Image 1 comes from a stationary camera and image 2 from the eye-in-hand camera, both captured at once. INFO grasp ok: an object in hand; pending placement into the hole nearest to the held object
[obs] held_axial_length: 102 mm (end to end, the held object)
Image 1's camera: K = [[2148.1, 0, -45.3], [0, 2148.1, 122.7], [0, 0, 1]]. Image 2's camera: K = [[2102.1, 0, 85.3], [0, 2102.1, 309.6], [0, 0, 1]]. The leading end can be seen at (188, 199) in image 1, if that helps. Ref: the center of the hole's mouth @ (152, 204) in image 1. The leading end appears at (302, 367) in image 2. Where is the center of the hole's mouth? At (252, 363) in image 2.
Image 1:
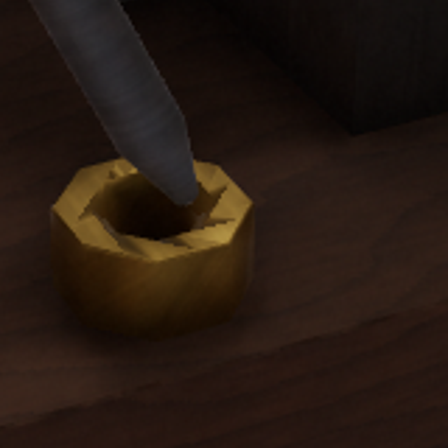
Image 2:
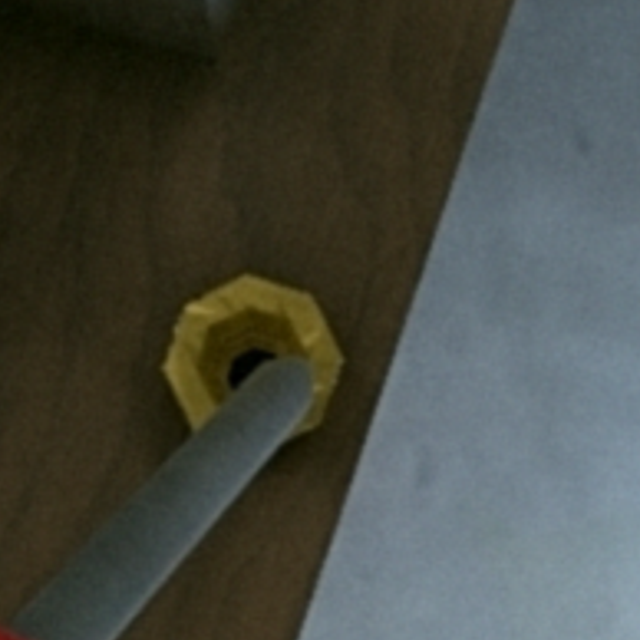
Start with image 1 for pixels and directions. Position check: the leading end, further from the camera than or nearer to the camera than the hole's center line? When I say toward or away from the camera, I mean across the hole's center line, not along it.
Nearer
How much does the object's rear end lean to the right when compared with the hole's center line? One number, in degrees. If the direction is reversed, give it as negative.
-26
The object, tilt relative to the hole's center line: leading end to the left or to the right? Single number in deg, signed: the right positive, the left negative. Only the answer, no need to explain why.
26
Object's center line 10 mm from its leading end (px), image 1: (134, 106)
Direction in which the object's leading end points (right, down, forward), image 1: [0.48, 0.76, 0.44]
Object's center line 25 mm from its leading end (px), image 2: (220, 457)
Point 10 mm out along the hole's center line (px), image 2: (251, 360)
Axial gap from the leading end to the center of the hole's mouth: 3 mm
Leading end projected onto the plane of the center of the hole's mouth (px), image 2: (301, 367)
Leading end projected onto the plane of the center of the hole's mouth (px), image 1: (188, 228)
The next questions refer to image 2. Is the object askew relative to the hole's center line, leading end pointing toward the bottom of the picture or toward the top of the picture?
Up
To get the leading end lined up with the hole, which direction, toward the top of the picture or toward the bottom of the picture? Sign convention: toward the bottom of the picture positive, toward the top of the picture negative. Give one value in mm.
0
